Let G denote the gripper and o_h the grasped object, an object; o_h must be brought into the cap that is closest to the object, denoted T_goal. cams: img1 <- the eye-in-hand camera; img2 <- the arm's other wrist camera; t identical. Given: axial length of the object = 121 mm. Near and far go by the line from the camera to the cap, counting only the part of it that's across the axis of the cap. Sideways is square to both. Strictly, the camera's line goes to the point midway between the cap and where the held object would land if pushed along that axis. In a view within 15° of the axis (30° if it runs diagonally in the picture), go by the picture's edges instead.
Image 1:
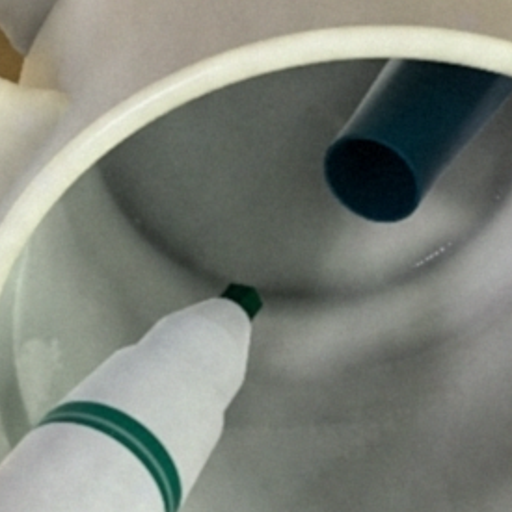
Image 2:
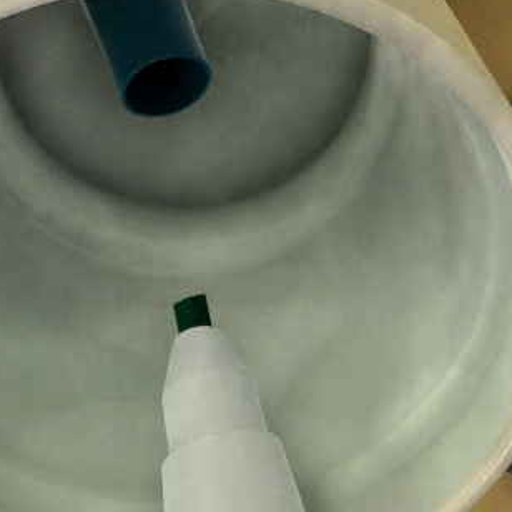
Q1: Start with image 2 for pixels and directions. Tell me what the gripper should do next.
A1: Tilt the object's rear end 7° right and 4° away from the camera, pivoting on its leading end. Shift the object 7.1 mm right. Then guide it straight in.
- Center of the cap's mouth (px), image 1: (371, 179)
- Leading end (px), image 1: (245, 289)
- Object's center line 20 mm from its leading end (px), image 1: (173, 379)
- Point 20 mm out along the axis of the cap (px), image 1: (305, 266)
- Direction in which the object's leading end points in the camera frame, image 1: [0.47, -0.54, 0.70]
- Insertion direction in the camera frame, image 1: [0.51, -0.61, 0.60]
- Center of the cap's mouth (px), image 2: (166, 86)
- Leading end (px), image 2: (191, 293)
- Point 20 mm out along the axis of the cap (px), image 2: (206, 190)
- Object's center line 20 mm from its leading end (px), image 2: (218, 425)
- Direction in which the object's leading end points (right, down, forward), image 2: [-0.23, -0.80, 0.55]
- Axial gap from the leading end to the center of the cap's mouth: 34.6 mm
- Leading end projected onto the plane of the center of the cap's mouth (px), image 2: (122, 102)
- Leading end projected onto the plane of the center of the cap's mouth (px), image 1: (366, 135)
